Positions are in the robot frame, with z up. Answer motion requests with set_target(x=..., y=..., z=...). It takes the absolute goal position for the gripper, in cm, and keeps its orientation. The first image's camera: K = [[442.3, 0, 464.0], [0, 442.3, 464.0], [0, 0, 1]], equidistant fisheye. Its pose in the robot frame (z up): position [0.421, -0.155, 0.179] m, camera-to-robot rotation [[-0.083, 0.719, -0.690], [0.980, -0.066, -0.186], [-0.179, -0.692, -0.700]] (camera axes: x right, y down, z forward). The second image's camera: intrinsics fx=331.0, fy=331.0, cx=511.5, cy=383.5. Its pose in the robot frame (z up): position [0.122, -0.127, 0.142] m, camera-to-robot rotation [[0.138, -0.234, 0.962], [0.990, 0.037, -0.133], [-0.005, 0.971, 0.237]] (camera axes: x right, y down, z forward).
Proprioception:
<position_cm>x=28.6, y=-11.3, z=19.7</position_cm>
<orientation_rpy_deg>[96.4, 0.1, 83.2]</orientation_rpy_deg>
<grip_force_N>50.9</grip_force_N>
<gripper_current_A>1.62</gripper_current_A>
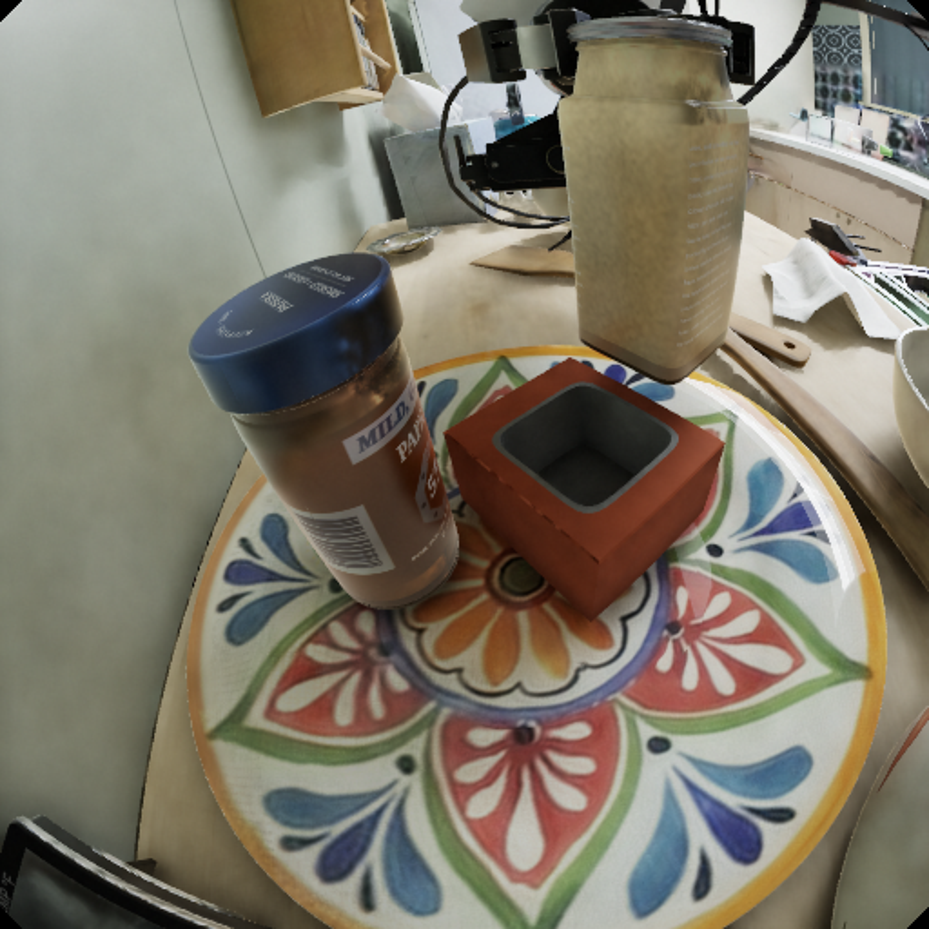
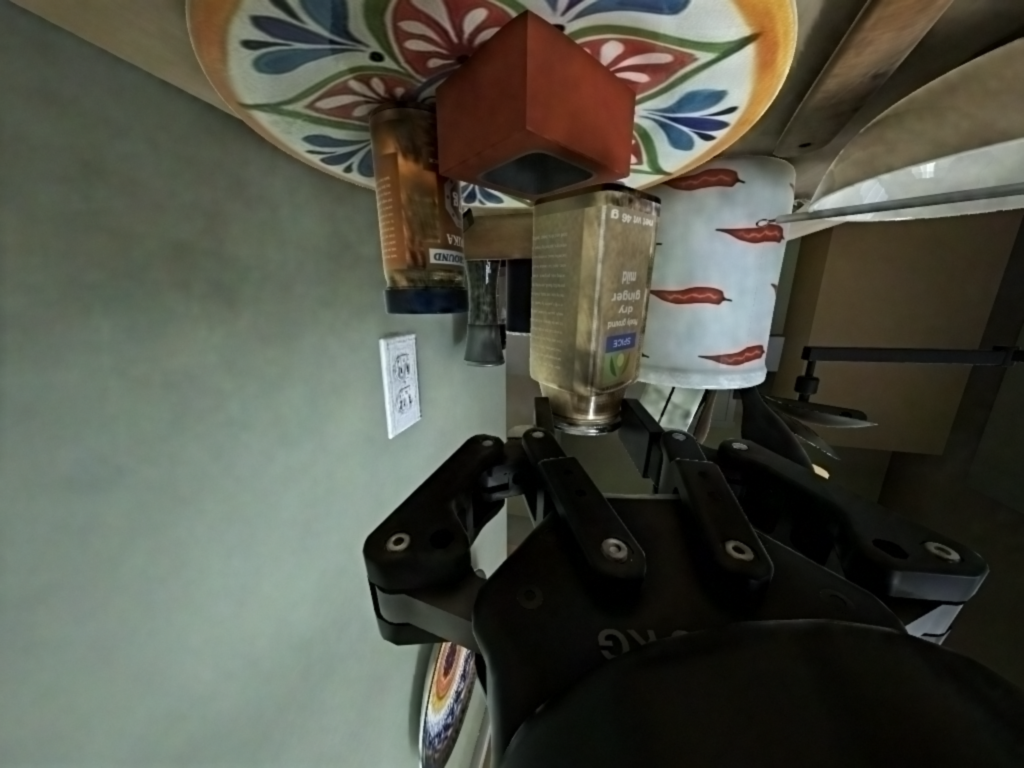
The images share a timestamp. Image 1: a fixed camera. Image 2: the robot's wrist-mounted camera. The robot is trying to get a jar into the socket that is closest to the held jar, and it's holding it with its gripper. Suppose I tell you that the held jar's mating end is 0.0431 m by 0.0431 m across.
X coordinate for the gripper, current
28.6 cm
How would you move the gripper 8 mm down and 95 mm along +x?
set_target(x=38.1, y=-11.3, z=18.9)
